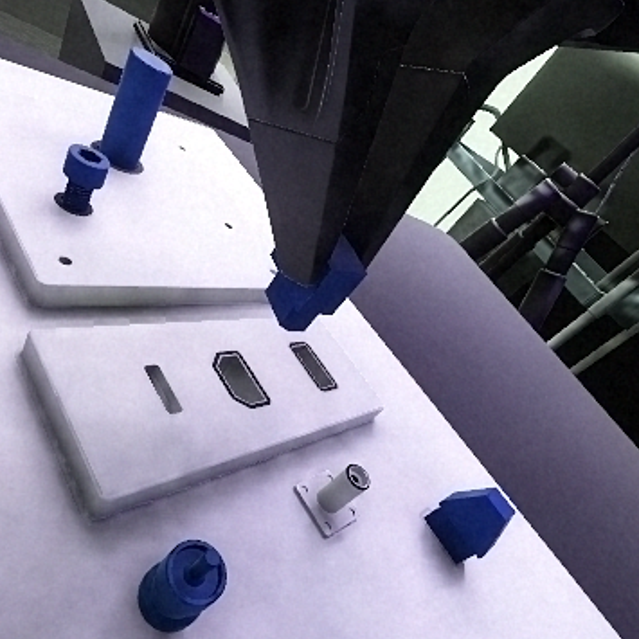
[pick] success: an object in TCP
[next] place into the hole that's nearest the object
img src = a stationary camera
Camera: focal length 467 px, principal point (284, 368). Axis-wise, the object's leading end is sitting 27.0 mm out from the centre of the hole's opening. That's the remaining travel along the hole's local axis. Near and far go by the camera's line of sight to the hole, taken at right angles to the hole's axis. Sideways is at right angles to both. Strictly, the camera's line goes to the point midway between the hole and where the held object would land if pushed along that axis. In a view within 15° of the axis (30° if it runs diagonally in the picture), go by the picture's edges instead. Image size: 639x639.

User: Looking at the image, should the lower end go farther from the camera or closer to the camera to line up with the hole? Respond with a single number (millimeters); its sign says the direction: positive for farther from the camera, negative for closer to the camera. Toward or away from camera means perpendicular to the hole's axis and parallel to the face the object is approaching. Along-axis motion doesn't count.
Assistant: -4.7
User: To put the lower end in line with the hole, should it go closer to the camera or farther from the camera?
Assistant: closer
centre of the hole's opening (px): (239, 378)
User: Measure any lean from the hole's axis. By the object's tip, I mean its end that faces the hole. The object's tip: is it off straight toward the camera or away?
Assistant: Away, by 7°.
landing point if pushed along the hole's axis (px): (239, 367)
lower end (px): (283, 308)
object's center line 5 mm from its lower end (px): (291, 297)
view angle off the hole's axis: 50°
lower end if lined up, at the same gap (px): (283, 319)
